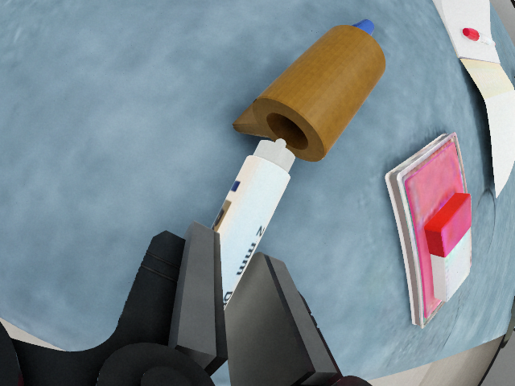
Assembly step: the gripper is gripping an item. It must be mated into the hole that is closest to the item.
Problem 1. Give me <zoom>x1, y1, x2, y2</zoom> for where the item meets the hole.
<zoom>130, 110, 360, 340</zoom>
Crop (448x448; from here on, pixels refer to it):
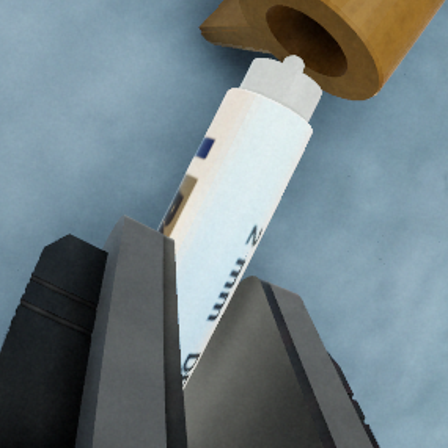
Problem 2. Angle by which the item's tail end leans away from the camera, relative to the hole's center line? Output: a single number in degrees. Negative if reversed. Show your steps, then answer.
If it were straight, the item would be seen about 67° from end-on
It's seen about 71° from end-on
Its tail end leans 71 - 67 = 4° away from the camera, so its leading end points towards the camera
=> 4
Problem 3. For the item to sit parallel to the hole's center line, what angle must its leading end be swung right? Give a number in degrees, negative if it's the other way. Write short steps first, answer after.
Leading end at x=297, y=56
30 mm back along its center line: x=203, y=245
If it were straight, that would be at x=161, y=220
The difference has a component of 49.0 px right
At about 7.39 px/mm, that's 49.0 / 7.39 = 6.6 mm
Its tail end leans asin(6.6 / 30) = 13° that way, so its leading end points left
=> 13
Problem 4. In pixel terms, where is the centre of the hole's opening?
x=305, y=42
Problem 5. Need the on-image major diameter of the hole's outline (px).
100
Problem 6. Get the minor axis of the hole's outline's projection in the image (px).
42
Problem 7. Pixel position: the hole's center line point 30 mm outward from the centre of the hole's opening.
x=171, y=202
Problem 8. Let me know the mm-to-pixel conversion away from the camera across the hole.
2.8
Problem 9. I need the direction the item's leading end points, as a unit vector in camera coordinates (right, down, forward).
[0.44, -0.89, 0.10]
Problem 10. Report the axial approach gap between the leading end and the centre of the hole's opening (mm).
2.6
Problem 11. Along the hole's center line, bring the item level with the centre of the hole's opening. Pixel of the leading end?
x=308, y=44
